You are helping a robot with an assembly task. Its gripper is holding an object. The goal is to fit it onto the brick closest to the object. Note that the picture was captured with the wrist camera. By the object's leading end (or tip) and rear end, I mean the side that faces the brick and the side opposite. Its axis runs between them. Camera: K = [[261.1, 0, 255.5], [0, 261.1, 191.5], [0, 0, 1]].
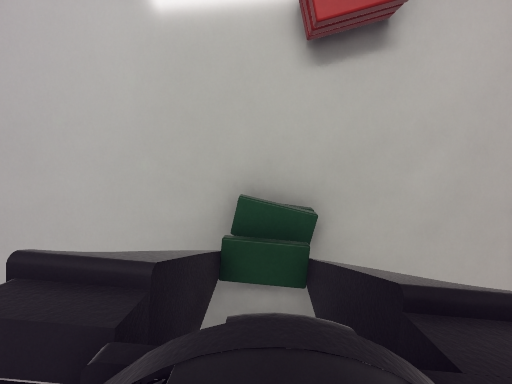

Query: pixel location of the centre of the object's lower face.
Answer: (263, 259)
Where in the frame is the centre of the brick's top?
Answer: (274, 225)
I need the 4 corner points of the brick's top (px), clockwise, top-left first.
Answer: (238, 195), (319, 215), (308, 253), (229, 234)
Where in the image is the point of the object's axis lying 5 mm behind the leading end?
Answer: (264, 262)
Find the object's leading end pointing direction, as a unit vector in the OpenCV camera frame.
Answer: [0.02, -0.07, 1.00]
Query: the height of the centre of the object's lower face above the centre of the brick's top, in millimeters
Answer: 7 mm
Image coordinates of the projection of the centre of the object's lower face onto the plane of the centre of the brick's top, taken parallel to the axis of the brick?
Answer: (263, 253)
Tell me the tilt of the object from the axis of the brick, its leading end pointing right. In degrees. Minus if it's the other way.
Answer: -1
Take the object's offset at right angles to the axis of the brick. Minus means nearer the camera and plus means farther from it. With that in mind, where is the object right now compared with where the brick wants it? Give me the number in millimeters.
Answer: +15 mm
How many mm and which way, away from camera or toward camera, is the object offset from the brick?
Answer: 15 mm away from the camera.
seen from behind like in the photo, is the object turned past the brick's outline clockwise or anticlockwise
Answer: anticlockwise
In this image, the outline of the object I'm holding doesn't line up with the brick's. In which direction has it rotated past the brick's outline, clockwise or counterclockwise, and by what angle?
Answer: Counterclockwise, 9°.
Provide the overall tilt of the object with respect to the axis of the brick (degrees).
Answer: 6°
